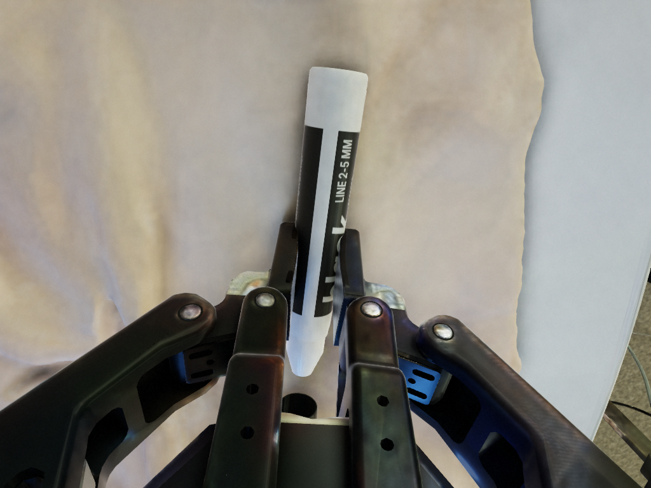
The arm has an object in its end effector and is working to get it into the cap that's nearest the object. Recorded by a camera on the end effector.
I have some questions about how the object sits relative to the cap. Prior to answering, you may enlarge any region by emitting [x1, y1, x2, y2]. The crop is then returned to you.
[180, 260, 380, 460]
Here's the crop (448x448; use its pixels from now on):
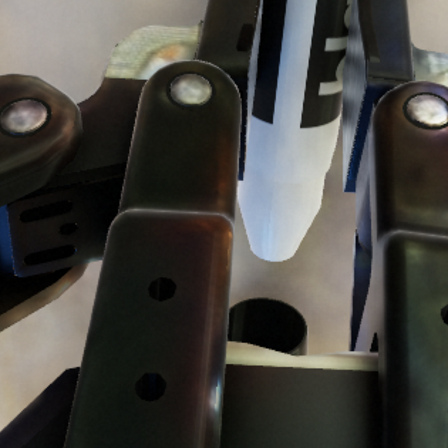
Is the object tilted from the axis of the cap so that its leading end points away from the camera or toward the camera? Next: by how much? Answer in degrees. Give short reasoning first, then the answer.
If it were straight, the object would be seen about 54° from end-on
It's seen about 53° from end-on
Its tail end leans 54 - 53 = 1° toward the camera, so its leading end points away from the camera
Answer: away, 1°
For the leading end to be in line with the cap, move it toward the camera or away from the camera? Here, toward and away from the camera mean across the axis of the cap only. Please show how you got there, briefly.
Leading end at (273, 246), cap at (264, 326)
Gap along the axis ≈ 15.9 mm
Pushed straight in, it lands at (264, 320)
Its miss has a component of 5.8 px away from the camera
Scale that way ≈ 3.86 px/mm
Offset = 5.8 / 3.86 = 1.5 mm
Answer: toward
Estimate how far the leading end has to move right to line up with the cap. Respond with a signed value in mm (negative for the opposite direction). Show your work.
Leading end at (273, 246), cap at (264, 326)
Gap along the axis ≈ 15.9 mm
Pushed straight in, it lands at (264, 320)
Its miss has a component of 0.8 px left
Scale that way ≈ 5.56 px/mm
Offset = 0.8 / 5.56 = 0.1 mm
Answer: 0.1
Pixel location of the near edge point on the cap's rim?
(261, 356)
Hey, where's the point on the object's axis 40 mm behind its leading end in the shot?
(299, 39)
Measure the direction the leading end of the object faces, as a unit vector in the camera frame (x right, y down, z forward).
[-0.12, 0.94, 0.33]
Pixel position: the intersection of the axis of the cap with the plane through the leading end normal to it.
(273, 252)
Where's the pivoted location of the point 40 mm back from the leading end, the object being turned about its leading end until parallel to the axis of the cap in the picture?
(297, 37)
